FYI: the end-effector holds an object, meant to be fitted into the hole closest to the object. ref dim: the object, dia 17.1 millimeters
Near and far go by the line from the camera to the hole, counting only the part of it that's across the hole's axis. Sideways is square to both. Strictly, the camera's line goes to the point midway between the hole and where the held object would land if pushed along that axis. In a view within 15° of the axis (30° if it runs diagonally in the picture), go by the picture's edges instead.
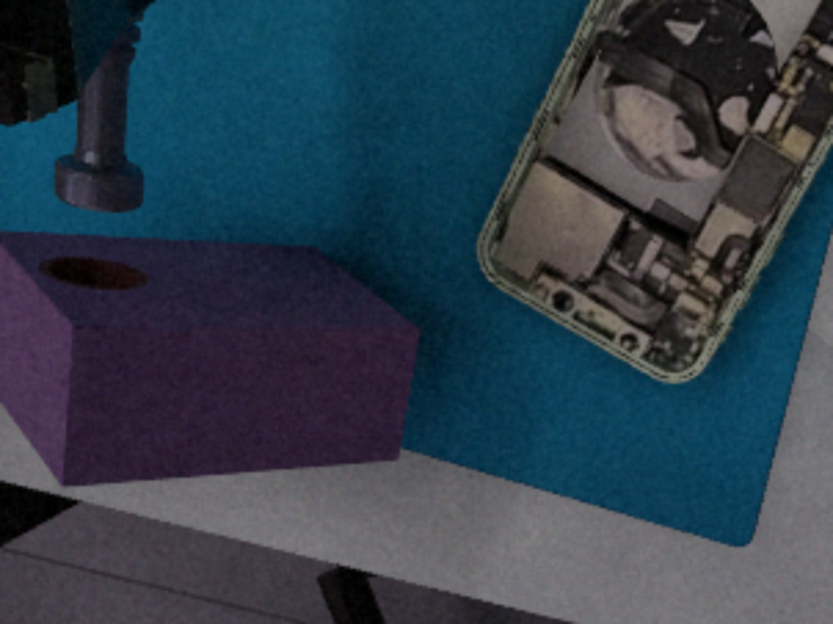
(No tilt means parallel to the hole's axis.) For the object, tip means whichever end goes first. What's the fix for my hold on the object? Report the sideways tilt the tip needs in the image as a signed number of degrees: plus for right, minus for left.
-2°
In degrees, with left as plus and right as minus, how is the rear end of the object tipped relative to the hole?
+2°
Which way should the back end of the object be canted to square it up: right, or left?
It should be canted right.
